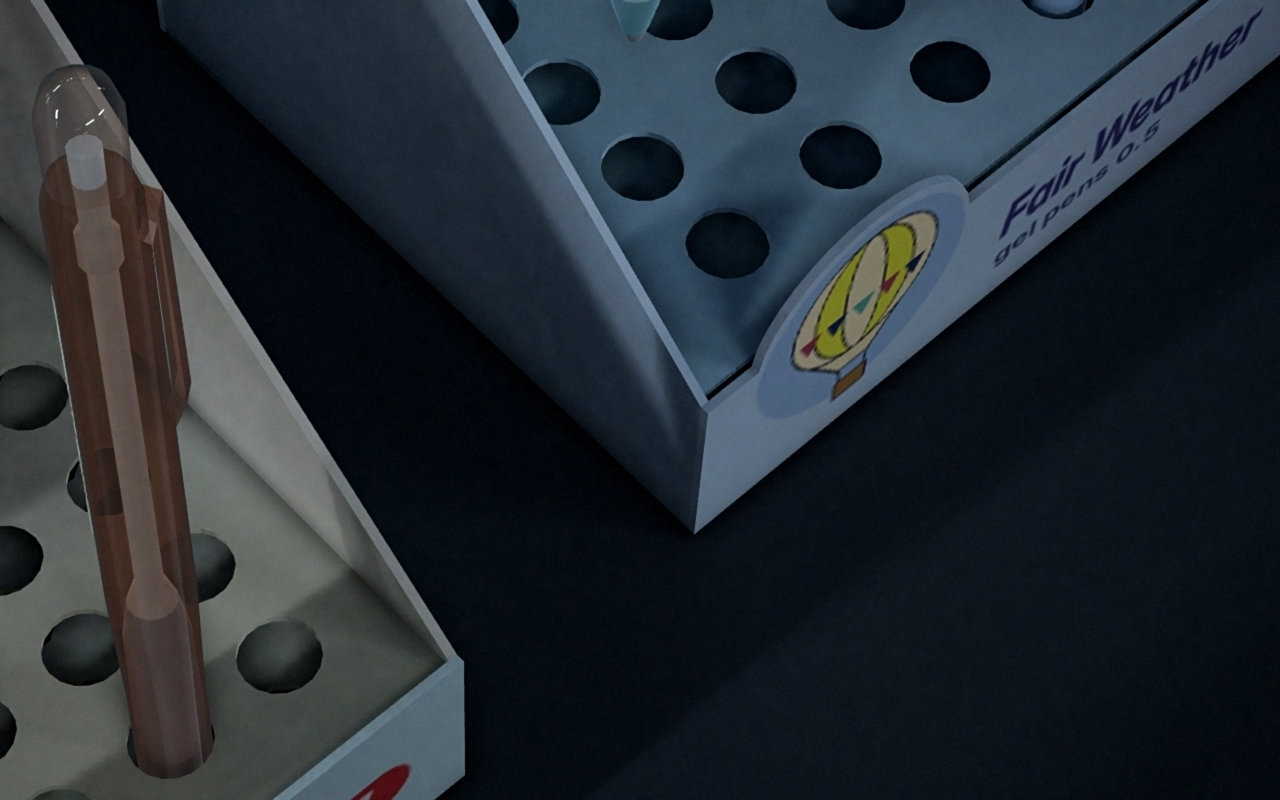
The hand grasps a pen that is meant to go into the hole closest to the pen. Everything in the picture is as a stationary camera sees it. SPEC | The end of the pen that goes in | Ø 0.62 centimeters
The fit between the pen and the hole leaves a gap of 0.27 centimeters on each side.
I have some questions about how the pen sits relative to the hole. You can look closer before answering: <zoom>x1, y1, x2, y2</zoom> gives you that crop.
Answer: <zoom>480, 10, 770, 300</zoom>
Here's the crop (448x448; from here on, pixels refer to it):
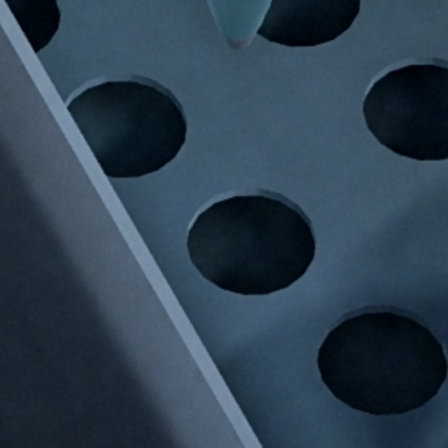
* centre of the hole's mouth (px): (251,241)
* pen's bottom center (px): (238,39)
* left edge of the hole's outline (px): (186,238)
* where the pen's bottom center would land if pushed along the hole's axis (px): (231,203)
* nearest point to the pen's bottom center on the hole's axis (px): (259,78)
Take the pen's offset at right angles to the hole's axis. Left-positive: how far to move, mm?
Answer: -2 mm
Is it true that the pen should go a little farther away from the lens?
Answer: No
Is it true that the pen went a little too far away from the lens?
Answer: Yes
